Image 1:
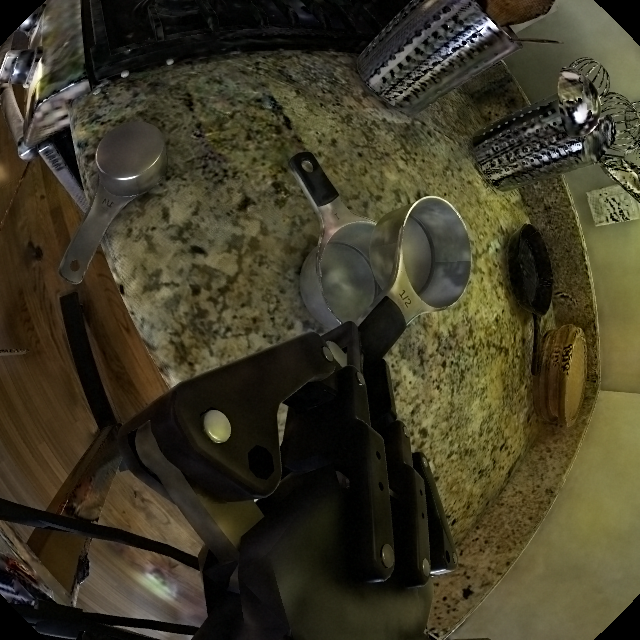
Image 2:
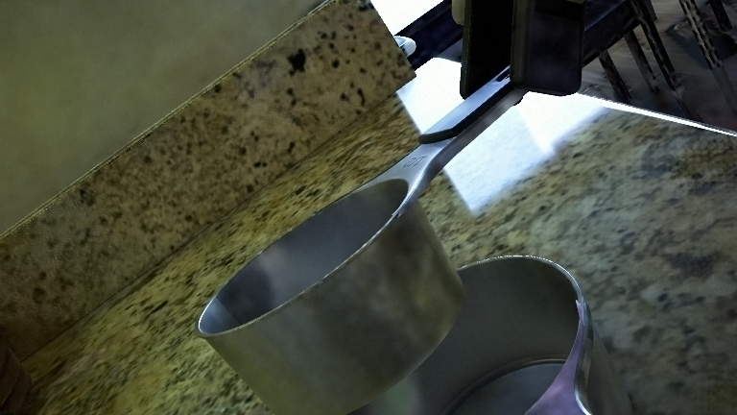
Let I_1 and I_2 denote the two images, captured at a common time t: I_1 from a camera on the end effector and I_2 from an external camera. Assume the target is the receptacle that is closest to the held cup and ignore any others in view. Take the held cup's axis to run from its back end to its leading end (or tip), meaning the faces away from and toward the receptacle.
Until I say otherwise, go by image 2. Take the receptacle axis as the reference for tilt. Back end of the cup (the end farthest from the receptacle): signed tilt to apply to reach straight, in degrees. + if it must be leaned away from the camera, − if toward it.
-7.8°
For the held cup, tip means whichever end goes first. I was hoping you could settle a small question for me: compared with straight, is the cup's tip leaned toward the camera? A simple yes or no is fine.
Yes
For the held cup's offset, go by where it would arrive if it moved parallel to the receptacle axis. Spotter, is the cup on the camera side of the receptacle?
Yes
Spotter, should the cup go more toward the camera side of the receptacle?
No
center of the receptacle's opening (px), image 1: [372, 276]
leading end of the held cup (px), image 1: [403, 255]
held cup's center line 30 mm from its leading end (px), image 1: [436, 253]
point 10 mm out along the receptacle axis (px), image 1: [380, 274]
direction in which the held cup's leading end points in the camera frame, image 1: [-0.47, -0.11, 0.88]
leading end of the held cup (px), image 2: [370, 346]
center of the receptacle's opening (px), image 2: [449, 351]
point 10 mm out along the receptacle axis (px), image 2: [433, 328]
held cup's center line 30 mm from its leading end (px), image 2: [311, 264]
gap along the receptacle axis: 21.0 mm
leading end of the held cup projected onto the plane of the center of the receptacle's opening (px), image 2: [408, 395]
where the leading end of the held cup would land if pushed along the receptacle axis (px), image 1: [385, 261]
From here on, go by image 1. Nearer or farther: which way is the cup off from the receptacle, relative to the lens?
Farther
